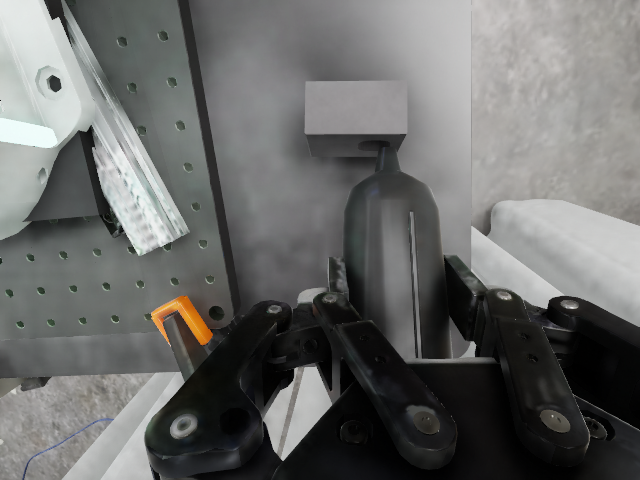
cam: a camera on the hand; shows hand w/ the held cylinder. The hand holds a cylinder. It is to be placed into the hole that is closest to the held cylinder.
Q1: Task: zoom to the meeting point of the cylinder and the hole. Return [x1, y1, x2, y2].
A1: [310, 120, 460, 270]
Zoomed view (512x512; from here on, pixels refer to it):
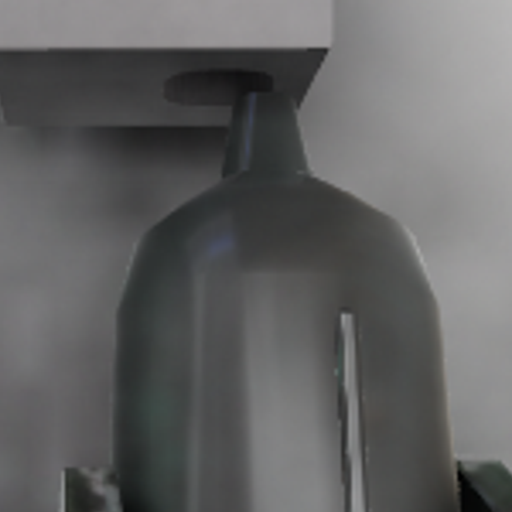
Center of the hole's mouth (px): [218, 88]
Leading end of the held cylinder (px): [262, 108]
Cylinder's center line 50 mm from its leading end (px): [272, 421]
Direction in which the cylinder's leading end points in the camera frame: [0.03, -0.96, 0.29]
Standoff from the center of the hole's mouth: 4 mm
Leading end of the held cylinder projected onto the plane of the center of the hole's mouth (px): [262, 82]
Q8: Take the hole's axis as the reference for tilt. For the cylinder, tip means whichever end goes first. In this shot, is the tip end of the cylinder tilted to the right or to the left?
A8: It's tilted to the left.
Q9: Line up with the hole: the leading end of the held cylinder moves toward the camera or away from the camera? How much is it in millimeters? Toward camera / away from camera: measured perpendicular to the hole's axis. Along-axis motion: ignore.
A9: Away, 2 mm
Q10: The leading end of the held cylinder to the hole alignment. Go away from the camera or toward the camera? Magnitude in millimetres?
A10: Away, 2 mm
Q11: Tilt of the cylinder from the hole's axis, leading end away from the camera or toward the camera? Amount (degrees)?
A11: Away, 12.9 deg
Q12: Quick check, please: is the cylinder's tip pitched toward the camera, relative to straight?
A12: No
